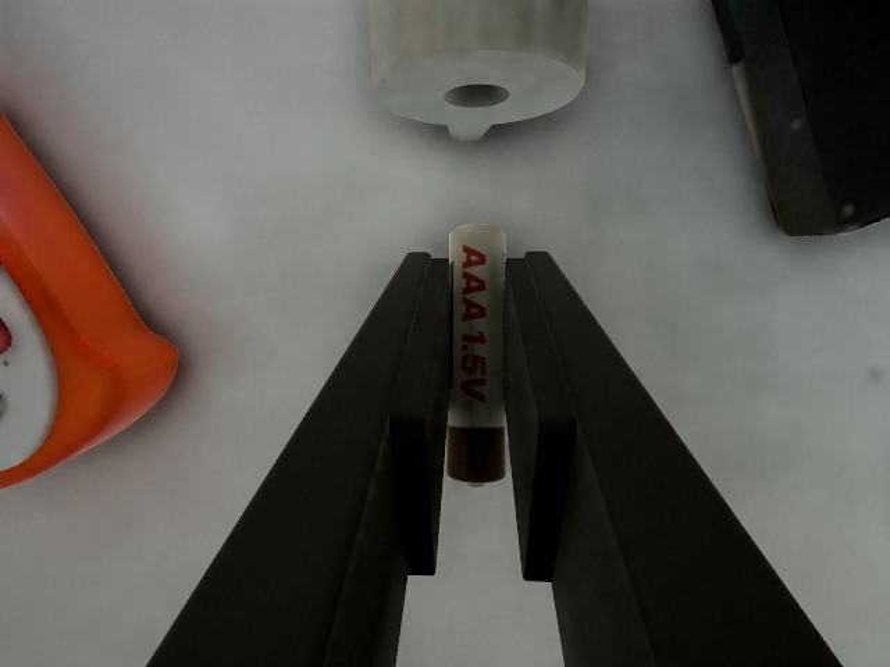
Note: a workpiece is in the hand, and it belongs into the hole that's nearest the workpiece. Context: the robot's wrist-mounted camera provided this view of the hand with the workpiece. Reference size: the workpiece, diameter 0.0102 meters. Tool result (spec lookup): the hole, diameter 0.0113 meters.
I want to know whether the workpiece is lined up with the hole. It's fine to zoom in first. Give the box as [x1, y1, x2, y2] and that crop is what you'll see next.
[210, 30, 760, 580]
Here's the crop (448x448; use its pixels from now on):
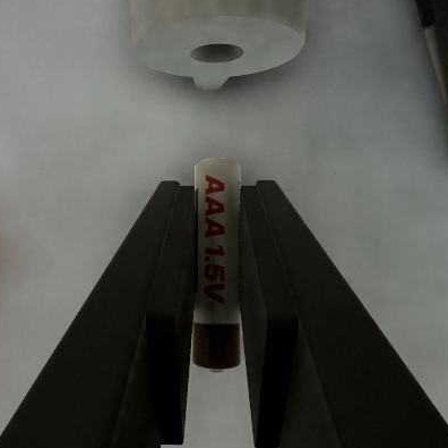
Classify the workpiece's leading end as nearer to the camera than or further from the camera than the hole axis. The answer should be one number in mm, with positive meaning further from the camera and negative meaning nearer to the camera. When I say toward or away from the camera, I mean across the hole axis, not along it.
0.5
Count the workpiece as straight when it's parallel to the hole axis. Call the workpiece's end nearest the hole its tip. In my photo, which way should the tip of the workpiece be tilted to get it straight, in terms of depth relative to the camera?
Toward the camera
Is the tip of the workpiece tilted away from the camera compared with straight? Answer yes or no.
yes
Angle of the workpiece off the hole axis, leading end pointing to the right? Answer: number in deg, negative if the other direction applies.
0
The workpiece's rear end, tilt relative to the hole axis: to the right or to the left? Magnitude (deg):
0 degrees
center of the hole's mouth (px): (216, 54)
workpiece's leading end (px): (217, 165)
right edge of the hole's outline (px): (244, 52)
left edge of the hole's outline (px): (189, 55)
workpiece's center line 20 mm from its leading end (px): (216, 254)
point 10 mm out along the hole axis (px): (216, 104)
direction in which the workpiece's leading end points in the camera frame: [0.01, -0.99, 0.13]
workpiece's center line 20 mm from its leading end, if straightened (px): (217, 252)
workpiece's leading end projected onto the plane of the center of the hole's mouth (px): (217, 54)
